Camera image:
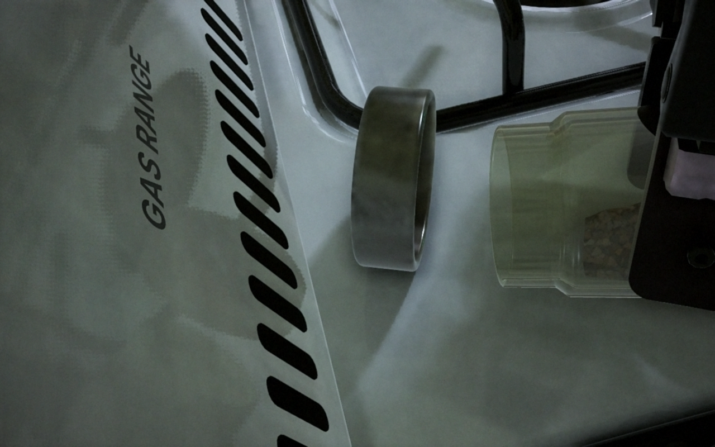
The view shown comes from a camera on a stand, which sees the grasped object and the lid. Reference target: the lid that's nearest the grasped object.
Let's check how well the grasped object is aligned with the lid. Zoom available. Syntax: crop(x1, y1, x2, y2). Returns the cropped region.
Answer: crop(320, 50, 700, 430)
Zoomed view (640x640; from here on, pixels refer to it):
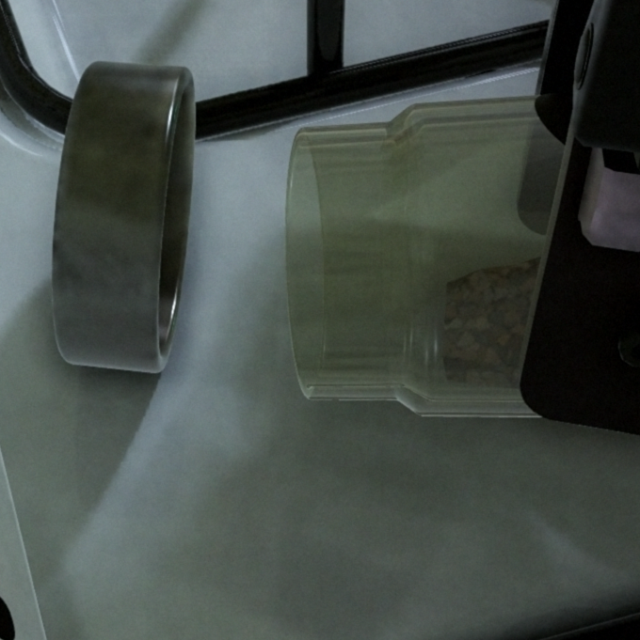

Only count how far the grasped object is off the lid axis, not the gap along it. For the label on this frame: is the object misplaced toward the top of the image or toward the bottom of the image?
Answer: Bottom

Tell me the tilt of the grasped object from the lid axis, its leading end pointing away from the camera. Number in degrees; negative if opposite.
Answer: 9

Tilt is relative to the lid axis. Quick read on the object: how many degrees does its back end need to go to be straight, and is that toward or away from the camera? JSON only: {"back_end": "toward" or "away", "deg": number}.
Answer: {"back_end": "away", "deg": 9}

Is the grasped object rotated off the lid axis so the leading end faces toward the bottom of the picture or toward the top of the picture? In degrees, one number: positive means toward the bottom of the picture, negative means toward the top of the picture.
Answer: 7
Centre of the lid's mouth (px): (177, 221)
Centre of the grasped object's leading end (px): (305, 263)
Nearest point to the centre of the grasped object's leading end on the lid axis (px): (308, 232)
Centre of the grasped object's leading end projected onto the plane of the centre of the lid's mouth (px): (174, 251)
